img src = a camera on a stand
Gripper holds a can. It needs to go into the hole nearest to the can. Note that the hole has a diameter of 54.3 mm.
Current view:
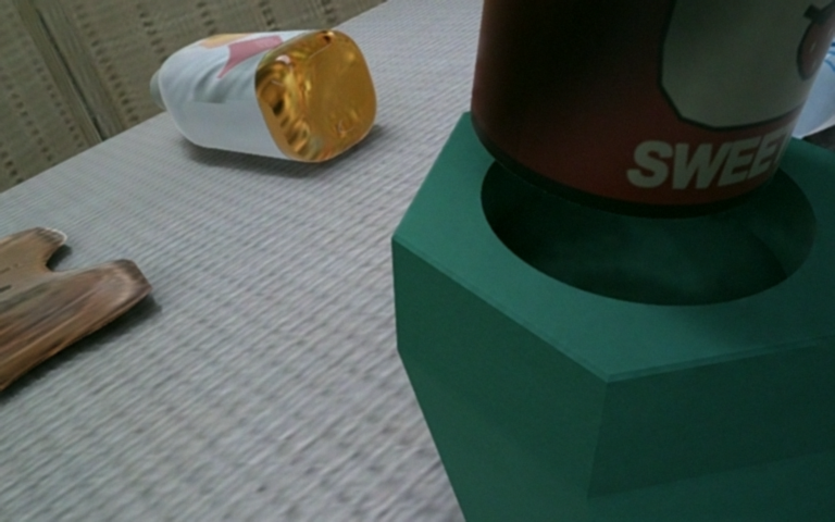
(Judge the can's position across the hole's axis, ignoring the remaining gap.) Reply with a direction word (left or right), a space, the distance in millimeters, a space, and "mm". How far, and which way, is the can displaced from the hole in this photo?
left 5.7 mm

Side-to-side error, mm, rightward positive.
-5.7 mm

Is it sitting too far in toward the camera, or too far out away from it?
Too far out away from it

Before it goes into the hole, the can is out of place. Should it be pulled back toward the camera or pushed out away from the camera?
Pulled back

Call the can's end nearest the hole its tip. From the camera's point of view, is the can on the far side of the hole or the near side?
The far side

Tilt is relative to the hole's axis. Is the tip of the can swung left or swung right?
It's swung left.

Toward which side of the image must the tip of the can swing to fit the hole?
Right
